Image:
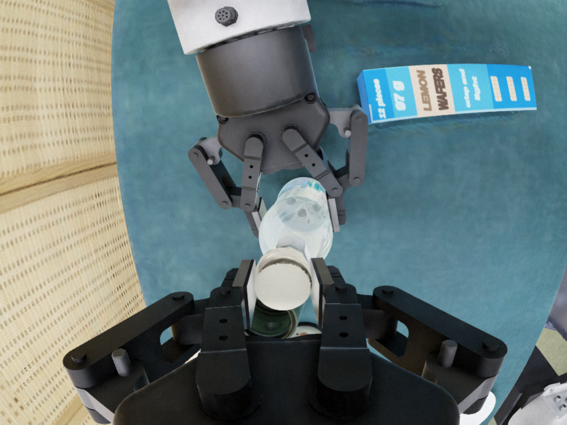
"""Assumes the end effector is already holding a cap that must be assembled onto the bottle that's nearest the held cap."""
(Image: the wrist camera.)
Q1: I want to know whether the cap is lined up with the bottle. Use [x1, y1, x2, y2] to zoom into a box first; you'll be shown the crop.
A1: [240, 210, 340, 310]
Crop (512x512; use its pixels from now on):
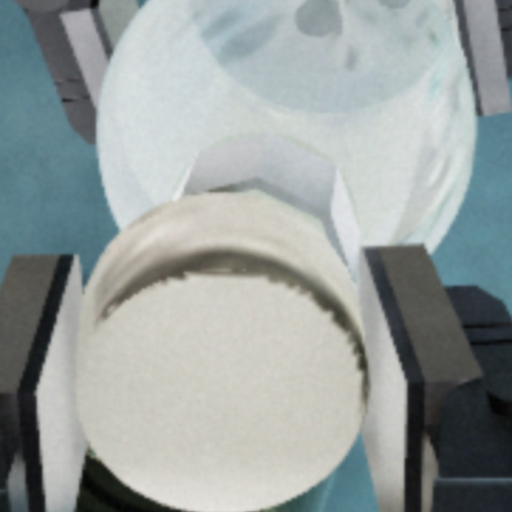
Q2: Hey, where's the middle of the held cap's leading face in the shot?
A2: [219, 313]
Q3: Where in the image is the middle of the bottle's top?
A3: [250, 273]
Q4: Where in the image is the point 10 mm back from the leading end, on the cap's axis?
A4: [221, 356]
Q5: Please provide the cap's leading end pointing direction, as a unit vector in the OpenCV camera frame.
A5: [-0.02, -0.27, 0.96]
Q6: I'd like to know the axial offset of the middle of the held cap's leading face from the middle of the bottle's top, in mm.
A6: 16
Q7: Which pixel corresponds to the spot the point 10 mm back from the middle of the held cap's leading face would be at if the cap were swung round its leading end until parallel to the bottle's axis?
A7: [207, 357]
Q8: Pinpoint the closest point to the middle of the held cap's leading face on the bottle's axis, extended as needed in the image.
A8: [234, 335]
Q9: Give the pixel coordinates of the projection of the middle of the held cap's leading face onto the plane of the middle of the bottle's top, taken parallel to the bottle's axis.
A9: [237, 252]
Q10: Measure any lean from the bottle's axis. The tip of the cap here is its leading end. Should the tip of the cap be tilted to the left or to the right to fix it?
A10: The tip should be tilted to the right.
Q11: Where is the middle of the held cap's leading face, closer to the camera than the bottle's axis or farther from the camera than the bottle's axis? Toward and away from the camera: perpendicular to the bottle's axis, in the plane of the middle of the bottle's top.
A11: closer
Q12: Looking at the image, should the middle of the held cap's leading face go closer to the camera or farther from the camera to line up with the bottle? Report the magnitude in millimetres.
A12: 2 mm farther
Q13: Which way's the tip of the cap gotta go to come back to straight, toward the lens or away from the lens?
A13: Toward
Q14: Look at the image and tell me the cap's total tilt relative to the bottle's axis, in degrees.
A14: 9
